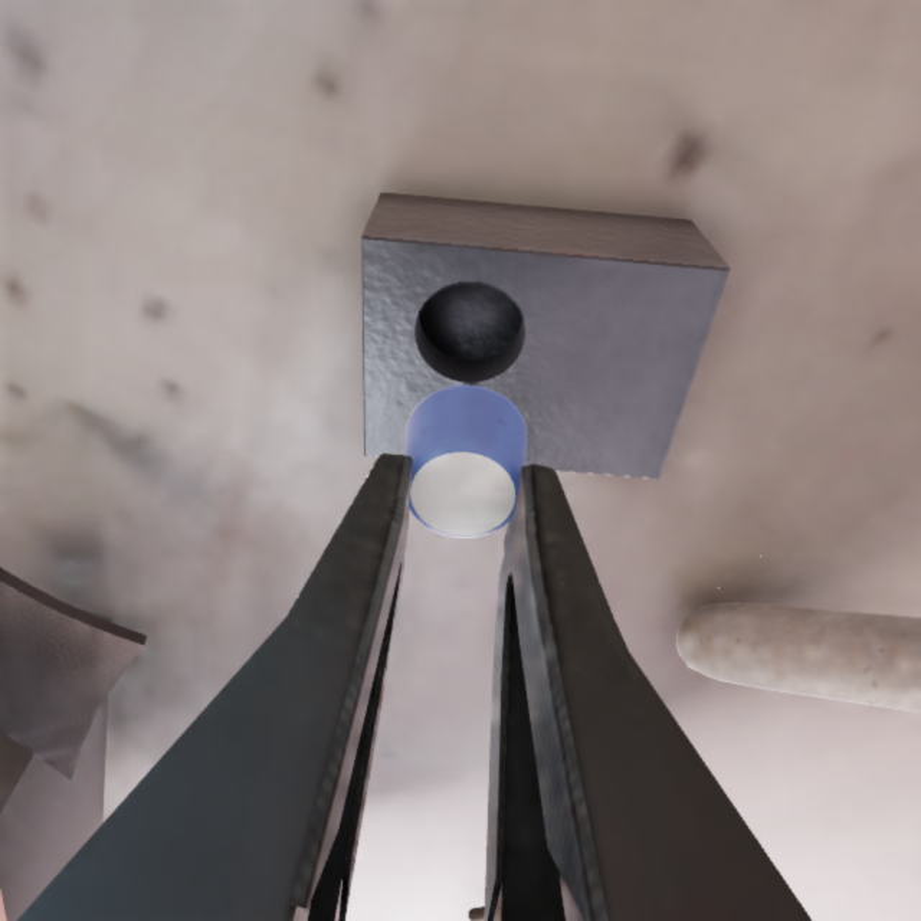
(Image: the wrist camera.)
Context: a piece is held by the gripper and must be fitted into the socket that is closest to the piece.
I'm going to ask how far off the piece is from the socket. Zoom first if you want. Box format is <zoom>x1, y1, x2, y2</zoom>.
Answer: <zoom>250, 190, 600, 540</zoom>
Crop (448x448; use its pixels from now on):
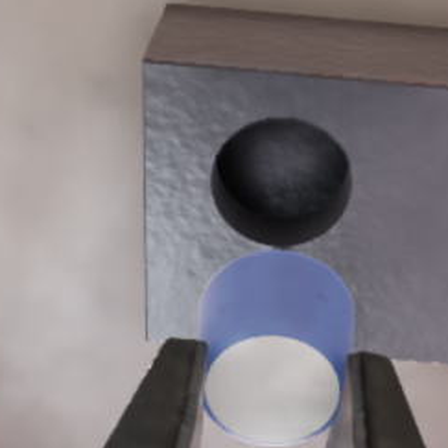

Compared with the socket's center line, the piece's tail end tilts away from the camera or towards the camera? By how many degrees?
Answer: towards, 3 degrees

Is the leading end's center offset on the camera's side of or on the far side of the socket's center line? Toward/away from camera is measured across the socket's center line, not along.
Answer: far side

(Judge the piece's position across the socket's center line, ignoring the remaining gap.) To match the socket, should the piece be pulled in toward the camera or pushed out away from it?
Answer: Pulled in

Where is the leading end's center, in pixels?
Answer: [276, 317]

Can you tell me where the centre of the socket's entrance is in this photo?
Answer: [281, 185]

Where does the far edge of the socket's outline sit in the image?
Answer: [278, 246]

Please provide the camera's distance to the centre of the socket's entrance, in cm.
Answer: 12.8 cm

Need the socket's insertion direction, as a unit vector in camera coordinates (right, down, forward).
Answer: [0.03, -0.60, 0.80]

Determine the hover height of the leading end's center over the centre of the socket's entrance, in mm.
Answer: 27.1 mm

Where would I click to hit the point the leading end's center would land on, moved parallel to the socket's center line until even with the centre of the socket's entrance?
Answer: [280, 215]
